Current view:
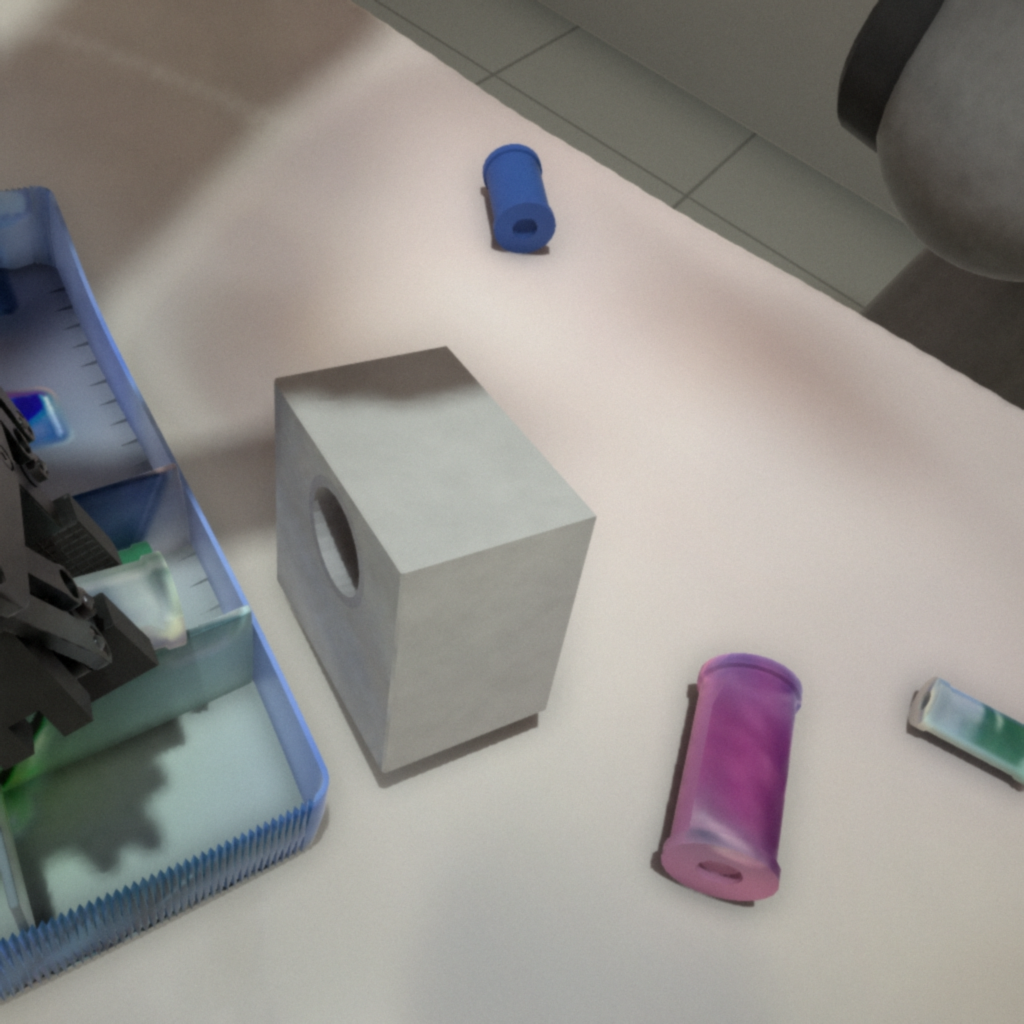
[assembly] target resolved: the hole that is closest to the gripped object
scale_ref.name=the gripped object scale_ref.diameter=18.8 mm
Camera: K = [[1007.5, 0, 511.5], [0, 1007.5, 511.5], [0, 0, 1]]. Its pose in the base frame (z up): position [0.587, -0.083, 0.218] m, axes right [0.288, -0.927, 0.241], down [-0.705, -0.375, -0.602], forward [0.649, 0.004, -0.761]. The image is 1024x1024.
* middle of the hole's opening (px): (335, 542)
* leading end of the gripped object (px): (171, 597)
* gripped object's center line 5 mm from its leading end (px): (144, 605)
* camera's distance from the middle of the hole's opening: 21.1 cm
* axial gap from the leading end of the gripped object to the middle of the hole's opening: 34 mm
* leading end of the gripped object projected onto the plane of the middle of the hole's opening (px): (333, 552)
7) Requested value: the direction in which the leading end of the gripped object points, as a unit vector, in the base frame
[0.72, -0.69, 0.01]
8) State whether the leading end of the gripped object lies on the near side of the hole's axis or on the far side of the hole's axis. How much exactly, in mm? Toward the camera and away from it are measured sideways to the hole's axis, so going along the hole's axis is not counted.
3 mm to the far side
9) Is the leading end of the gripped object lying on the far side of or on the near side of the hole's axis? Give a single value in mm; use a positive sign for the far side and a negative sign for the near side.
+3
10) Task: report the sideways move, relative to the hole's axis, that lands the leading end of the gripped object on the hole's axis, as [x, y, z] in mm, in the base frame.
[0.0, 0.0, 3.8]
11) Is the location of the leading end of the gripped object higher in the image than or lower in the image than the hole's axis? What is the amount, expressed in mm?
2 mm lower
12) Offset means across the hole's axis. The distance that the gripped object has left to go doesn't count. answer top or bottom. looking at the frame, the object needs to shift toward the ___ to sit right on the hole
top
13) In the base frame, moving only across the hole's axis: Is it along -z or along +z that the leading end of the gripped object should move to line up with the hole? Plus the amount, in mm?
4 mm +z
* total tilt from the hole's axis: 0.8°
